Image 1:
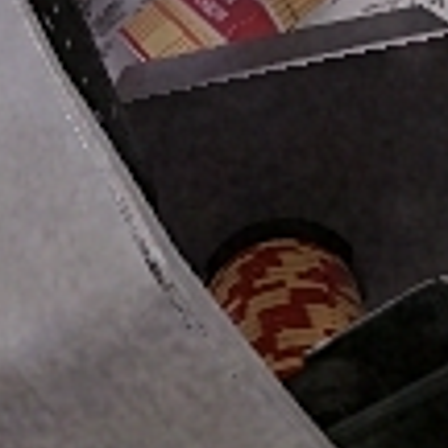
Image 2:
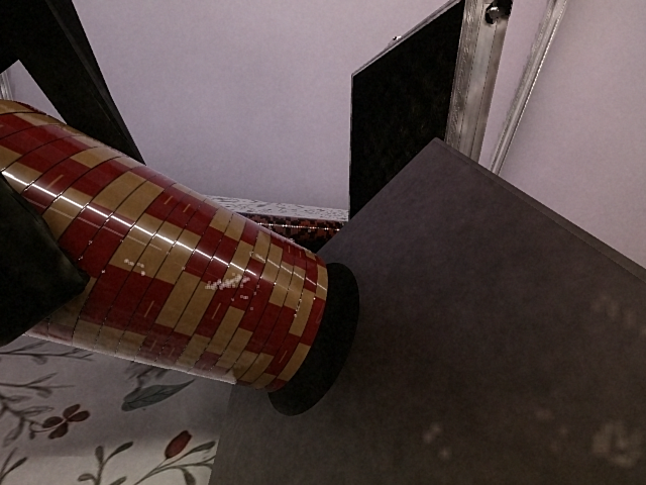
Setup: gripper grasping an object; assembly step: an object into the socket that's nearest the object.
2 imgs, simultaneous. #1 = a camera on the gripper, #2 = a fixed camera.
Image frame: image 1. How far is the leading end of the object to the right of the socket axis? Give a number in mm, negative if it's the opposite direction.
-0.8

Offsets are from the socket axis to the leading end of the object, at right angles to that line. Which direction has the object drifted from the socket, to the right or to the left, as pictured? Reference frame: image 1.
It has drifted to the left.

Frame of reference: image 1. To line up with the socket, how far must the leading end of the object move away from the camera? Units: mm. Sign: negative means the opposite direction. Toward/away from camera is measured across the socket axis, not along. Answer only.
0.6

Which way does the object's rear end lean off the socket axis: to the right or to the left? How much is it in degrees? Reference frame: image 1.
Right, 1.4 degrees

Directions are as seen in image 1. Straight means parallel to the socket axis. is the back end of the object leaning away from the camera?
yes

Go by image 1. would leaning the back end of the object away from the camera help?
no
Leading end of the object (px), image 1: (282, 306)
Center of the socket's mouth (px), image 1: (283, 294)
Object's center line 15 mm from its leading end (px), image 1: (288, 338)
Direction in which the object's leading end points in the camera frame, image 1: [-0.13, -0.33, 0.93]
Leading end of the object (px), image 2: (288, 315)
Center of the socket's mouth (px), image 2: (306, 327)
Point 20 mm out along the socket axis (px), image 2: (248, 301)
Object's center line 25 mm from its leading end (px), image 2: (204, 283)
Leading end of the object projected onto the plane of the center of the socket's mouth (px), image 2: (308, 324)
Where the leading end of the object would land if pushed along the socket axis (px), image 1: (280, 293)

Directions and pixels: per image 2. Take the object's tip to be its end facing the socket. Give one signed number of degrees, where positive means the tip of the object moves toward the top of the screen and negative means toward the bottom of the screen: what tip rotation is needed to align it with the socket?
-3.3
